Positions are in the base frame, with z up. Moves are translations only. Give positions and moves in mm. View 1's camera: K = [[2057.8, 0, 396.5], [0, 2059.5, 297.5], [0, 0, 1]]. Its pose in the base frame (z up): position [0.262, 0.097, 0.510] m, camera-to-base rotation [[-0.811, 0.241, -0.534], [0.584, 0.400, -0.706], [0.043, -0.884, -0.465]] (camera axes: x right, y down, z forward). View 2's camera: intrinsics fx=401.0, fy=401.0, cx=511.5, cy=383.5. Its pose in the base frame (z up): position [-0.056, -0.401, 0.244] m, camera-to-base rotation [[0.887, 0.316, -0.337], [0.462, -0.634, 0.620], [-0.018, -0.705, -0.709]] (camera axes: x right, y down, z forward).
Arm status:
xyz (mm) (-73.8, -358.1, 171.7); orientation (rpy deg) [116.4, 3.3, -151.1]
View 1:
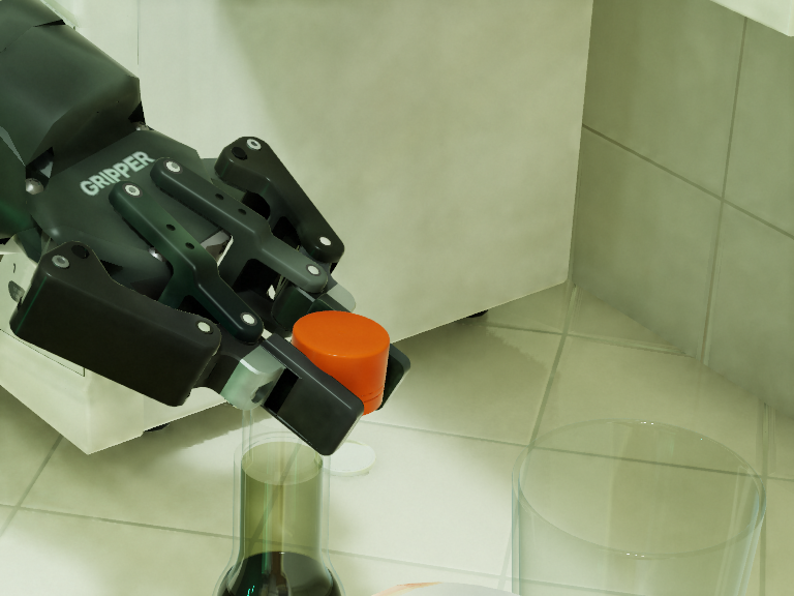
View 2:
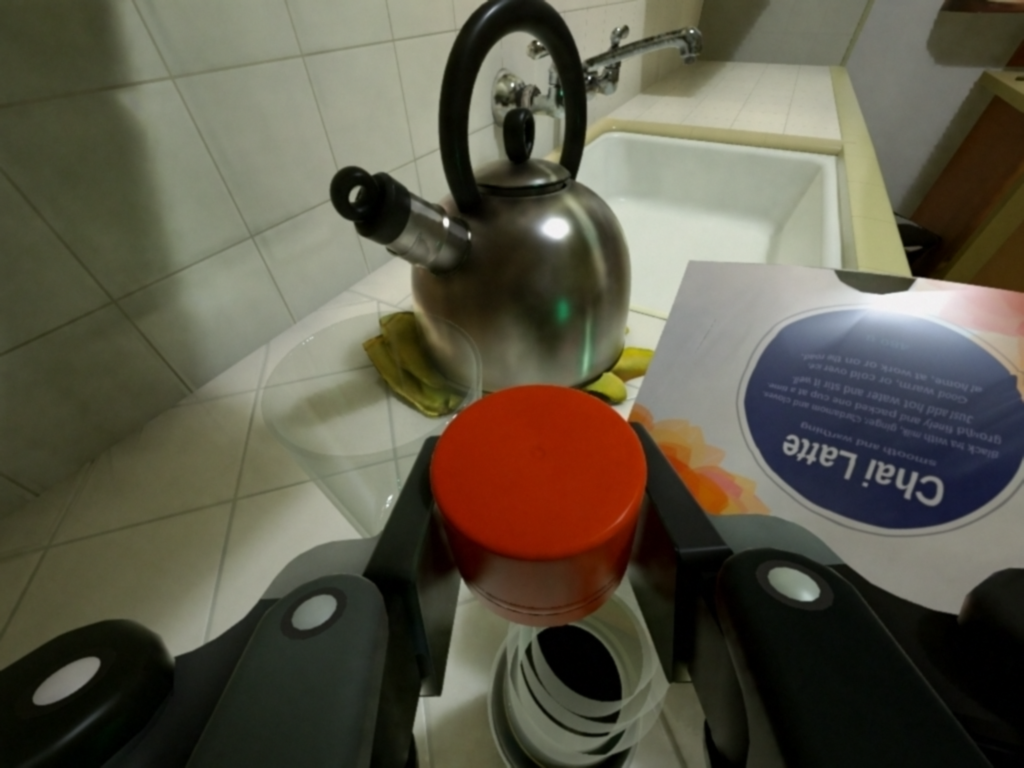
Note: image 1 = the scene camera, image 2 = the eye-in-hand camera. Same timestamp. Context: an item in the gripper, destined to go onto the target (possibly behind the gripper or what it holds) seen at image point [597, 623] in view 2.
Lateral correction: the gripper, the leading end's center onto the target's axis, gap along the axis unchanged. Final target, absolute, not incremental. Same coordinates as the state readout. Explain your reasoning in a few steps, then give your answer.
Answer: Now at (-73.8, -358.1, 171.7)
Move by (14.3, -7.6, 0.0)
x: -73.8 + 14.3 = -59.5
y: -358.1 - 7.6 = -365.7
z: 171.7 + 0.0 = 171.7
So: (-59.5, -365.7, 171.7)
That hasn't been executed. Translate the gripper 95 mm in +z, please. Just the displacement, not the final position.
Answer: (0.0, 0.0, 95.0)
